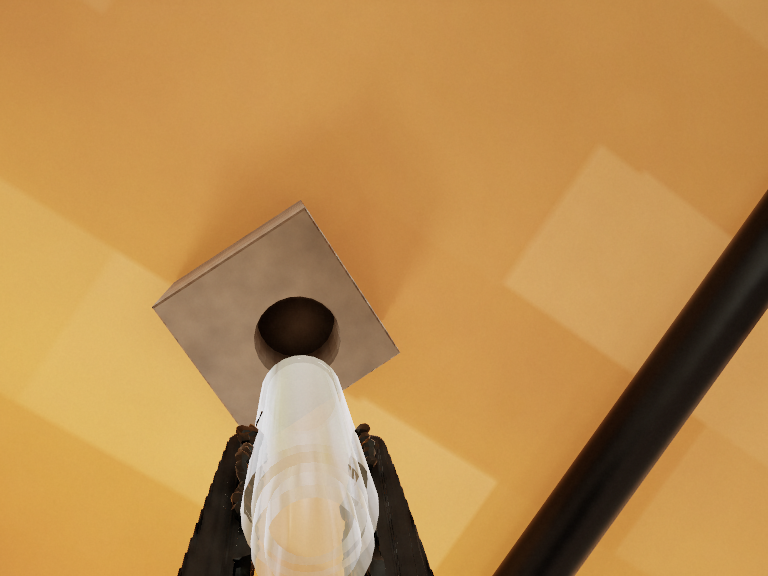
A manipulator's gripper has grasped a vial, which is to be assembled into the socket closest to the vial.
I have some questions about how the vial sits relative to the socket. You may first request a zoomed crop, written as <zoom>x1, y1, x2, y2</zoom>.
<zoom>100, 256, 420, 576</zoom>
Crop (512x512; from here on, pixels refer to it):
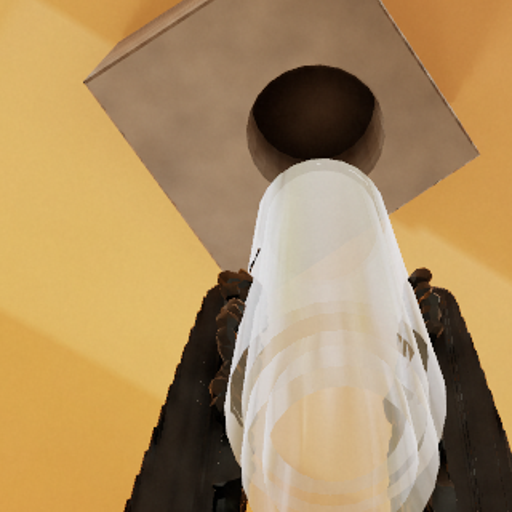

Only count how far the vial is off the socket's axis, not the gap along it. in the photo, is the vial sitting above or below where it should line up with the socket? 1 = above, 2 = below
2

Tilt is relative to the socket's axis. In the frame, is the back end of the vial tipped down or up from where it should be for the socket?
up

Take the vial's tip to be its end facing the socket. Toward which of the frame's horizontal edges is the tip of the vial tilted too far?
Toward the bottom edge
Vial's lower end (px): [322, 220]
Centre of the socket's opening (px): [316, 132]
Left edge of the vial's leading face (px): [257, 223]
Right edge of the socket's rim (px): [385, 130]
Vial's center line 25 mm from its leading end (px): [325, 268]
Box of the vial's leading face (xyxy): [257, 157, 386, 283]
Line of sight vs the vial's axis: 12 deg
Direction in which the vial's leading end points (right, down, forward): [-0.13, -0.07, 0.99]
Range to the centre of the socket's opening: 18.5 cm

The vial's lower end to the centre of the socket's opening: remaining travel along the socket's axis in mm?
Unclear when looking along the axis: probably 16 to 35 mm. A side view would help.
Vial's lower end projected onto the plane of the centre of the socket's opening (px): [318, 172]
